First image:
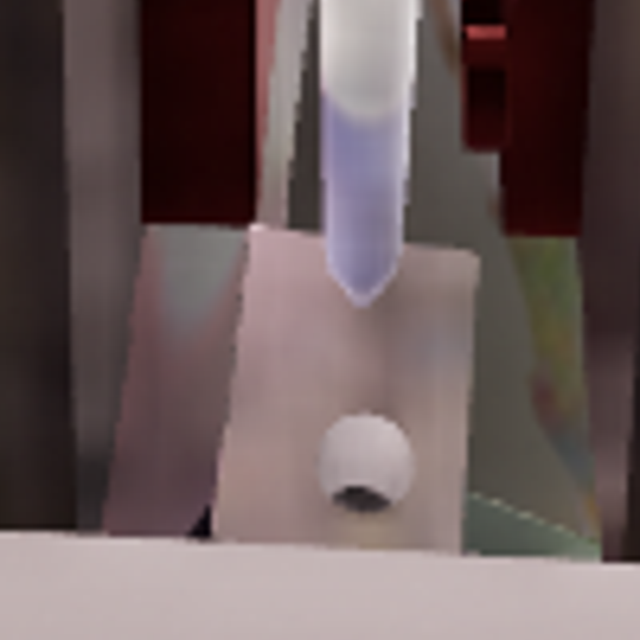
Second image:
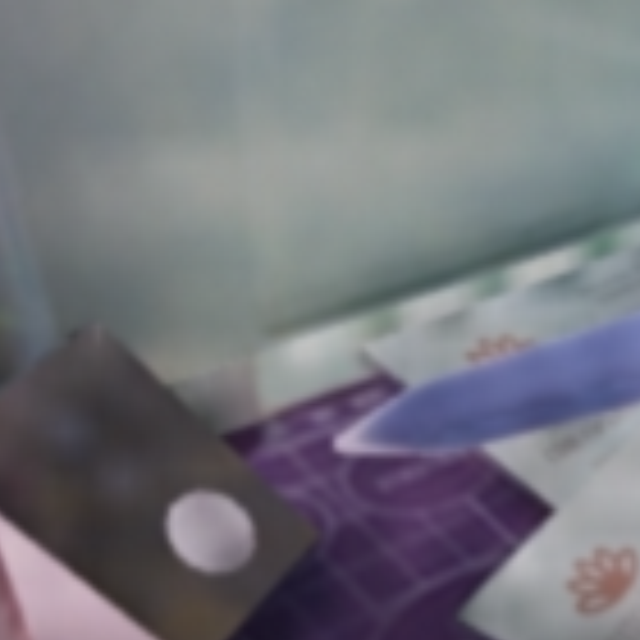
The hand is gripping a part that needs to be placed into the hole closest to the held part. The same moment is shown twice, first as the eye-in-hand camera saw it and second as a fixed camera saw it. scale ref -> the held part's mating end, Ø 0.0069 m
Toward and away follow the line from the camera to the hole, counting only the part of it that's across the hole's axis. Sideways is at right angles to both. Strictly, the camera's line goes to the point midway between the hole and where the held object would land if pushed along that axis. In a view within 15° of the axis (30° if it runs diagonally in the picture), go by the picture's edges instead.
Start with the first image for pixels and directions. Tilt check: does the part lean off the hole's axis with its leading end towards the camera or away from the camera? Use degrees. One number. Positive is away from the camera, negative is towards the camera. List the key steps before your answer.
If it were straight, the part would be seen about 23° from end-on
It's seen about 17° from end-on
Its tail end leans 23 - 17 = 6° towards the camera, so its leading end points away from the camera
So: 6

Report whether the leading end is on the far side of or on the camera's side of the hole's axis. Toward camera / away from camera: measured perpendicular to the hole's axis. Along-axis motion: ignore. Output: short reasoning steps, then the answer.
The first image: leading end at [361, 299], hole at [364, 463]
The second image: leading end at [340, 445], hole at [212, 532]
Let g be the gap along the axis, d the offset away from the first image's camera, and s the offset to the right in the first image
s ≈ -1.7 mm
In the first image it looks 14.5 mm out along the axis: 0.34 g + 0.94 d + 0.01 s = 14.5
In the second image it looks 14.8 mm out along the axis: 0.49 g - 0.26 d + 0.84 s = 14.8
Solving: g = 34.7 mm, d = 2.9 mm
So: far side
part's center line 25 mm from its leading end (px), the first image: [363, 213]
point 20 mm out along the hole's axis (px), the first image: [371, 390]
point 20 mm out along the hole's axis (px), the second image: [296, 492]
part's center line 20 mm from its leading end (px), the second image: [475, 406]
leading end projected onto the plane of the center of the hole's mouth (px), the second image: [183, 524]
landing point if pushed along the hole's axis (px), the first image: [350, 433]
